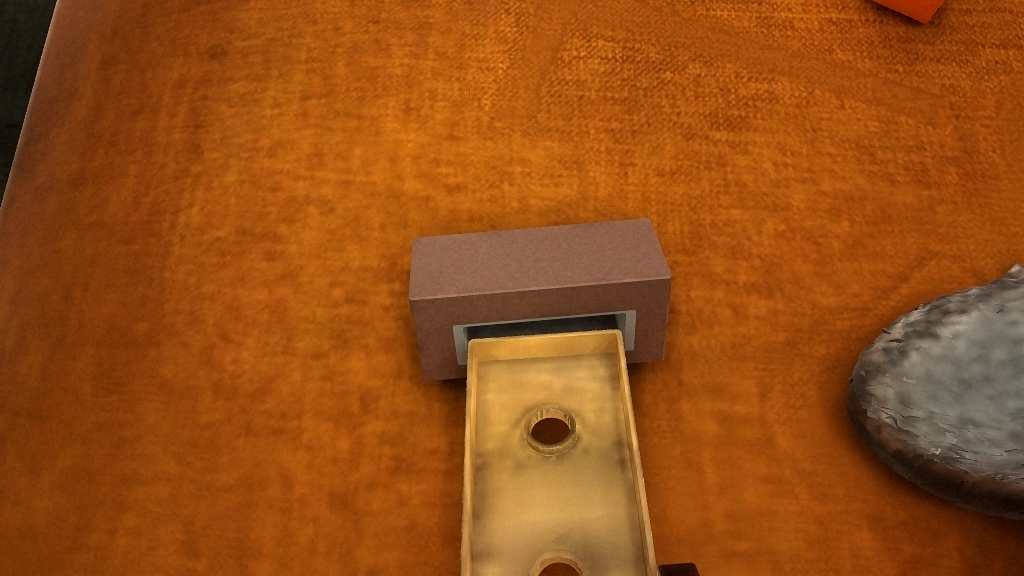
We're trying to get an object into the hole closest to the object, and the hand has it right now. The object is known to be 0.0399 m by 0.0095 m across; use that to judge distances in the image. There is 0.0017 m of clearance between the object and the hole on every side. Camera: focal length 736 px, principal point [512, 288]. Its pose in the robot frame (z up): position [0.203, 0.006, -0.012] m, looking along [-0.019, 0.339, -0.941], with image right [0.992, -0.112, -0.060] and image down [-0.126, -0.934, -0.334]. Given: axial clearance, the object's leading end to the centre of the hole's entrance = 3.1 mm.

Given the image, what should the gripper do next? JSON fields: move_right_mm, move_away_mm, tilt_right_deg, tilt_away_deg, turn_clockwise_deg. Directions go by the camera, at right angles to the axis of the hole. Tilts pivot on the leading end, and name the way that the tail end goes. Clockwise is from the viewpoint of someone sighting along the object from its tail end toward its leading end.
{"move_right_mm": 0.3, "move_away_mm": 0.4, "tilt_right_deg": 4, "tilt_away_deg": -7, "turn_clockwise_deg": 2}
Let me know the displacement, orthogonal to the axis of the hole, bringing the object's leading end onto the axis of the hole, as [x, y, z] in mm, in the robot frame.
[0.3, -0.2, -0.3]
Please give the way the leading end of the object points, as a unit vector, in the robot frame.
[0.07, 0.90, -0.43]
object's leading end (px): [545, 345]
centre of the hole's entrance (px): [545, 338]
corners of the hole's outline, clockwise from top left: [462, 327], [626, 312], [624, 348], [467, 362]
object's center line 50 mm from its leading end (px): [554, 521]
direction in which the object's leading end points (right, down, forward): [-0.01, -0.71, 0.70]
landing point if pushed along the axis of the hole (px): [544, 337]
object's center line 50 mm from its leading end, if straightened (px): [568, 504]
